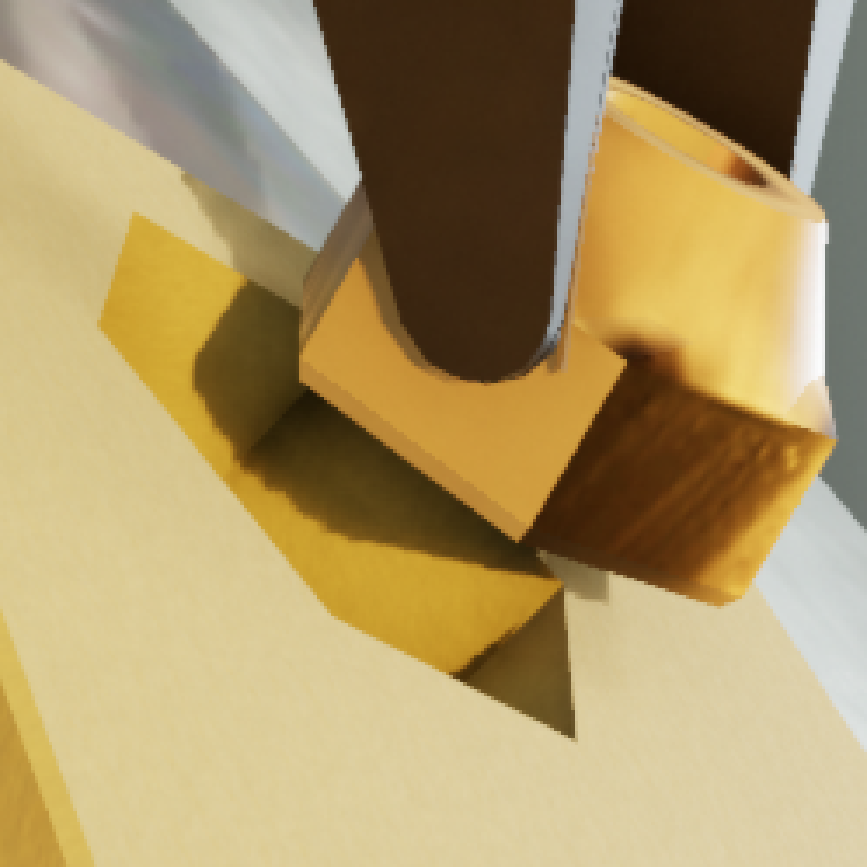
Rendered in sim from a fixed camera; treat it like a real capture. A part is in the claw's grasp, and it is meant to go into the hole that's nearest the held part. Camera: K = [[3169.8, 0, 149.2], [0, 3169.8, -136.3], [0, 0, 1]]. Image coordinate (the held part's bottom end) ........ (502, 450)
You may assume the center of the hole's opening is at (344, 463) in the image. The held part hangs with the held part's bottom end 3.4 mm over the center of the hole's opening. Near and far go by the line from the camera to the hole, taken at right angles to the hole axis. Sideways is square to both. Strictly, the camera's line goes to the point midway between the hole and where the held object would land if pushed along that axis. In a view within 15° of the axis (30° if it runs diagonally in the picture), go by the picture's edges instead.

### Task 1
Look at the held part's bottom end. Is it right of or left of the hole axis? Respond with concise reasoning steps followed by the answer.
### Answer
Leading end at (502, 450), hole at (344, 463)
Gap along the axis ≈ 3.4 mm
Pushed straight in, it lands at (457, 496)
Its miss has a component of 104.6 px right
Scale that way ≈ 20.77 px/mm
Offset = 104.6 / 20.77 = 5.0 mm
Answer: right
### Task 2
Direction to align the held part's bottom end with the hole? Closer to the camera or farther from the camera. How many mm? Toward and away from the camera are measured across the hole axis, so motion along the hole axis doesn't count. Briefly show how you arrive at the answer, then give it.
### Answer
Leading end at (502, 450), hole at (344, 463)
Gap along the axis ≈ 3.4 mm
Pushed straight in, it lands at (457, 496)
Its miss has a component of 56.1 px farther from the camera
Scale that way ≈ 6.01 px/mm
Offset = 56.1 / 6.01 = 9.3 mm
Answer: closer, 9.3 mm
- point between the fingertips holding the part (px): (631, 386)
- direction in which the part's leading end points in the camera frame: [-0.47, 0.87, 0.15]
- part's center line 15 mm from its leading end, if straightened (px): (709, 239)
